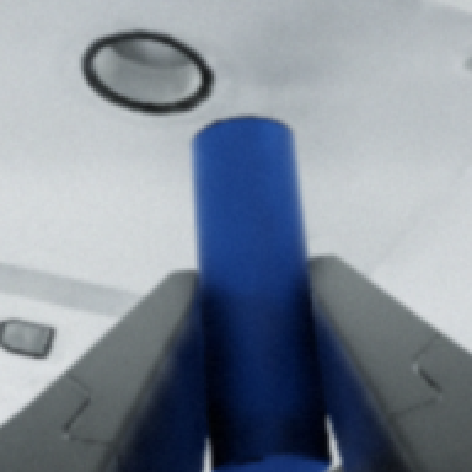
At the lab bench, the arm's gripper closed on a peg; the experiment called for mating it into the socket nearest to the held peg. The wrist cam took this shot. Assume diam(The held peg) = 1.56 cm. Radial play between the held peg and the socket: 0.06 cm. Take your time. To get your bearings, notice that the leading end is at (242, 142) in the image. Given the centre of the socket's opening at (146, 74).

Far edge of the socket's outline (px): (143, 106)
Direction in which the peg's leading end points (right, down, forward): [-0.09, -0.92, 0.38]
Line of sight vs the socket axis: 52.9°
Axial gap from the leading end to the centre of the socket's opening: 11 mm
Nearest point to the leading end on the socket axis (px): (134, 132)
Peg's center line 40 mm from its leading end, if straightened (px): (207, 399)
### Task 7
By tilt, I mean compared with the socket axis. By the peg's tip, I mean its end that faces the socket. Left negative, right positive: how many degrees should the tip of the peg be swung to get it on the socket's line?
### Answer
11.3°
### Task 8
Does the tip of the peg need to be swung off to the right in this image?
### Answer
Yes.
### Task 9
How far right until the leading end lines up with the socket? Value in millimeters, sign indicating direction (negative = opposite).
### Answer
-16
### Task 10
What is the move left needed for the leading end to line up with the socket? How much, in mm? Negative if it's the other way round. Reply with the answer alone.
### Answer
16
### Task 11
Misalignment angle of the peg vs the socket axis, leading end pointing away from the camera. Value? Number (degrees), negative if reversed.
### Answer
-2.0
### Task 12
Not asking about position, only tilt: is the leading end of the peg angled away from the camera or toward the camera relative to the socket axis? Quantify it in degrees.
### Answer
Toward, 2.0°
